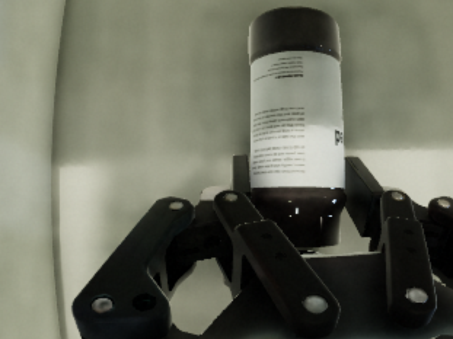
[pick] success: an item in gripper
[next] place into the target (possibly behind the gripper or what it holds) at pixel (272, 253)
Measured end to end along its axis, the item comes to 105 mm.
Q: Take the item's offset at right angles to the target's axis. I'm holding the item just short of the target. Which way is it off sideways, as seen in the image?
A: Right.
